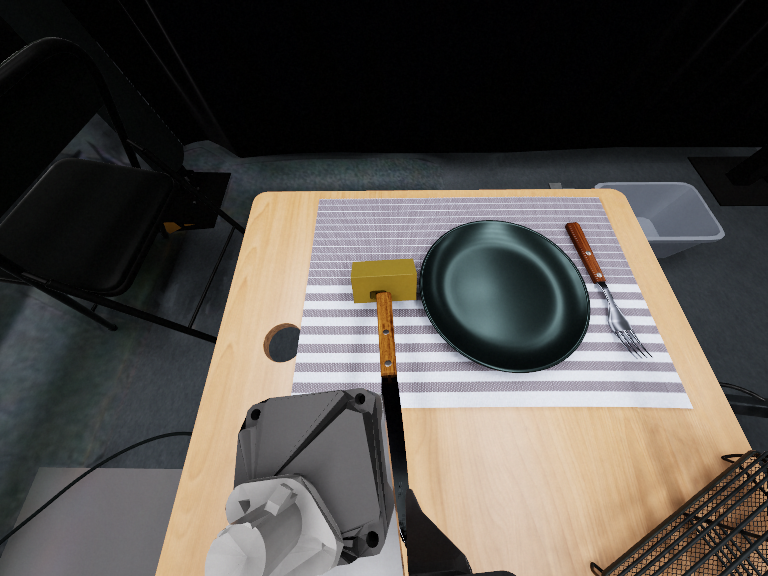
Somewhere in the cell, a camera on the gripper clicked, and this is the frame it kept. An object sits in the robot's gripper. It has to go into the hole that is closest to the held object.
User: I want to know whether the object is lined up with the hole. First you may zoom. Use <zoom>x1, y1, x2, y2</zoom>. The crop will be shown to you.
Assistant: <zoom>320, 260, 420, 360</zoom>
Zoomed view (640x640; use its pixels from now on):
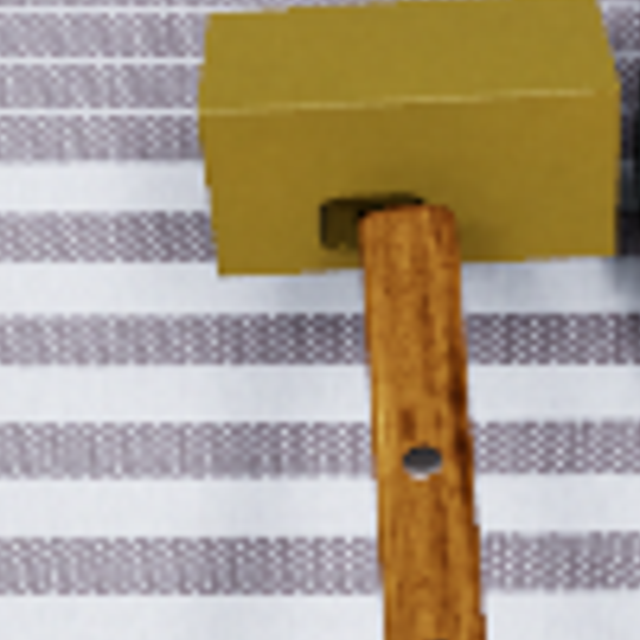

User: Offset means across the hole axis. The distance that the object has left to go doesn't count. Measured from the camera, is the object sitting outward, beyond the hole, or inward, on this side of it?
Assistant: Inward

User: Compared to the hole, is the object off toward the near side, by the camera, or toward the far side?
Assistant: Toward the near side, 8.9 mm.

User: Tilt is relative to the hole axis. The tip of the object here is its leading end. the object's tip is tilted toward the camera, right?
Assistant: yes

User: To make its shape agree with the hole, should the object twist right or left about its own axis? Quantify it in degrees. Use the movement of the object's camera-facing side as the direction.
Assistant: 3° right
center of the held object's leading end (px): (407, 219)
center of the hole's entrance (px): (372, 223)
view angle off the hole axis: 36°
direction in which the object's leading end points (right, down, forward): [-0.05, -0.66, 0.75]
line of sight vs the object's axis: 43°
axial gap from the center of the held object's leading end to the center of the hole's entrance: 11.5 mm
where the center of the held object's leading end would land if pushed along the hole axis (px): (405, 181)
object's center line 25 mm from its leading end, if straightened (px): (412, 311)
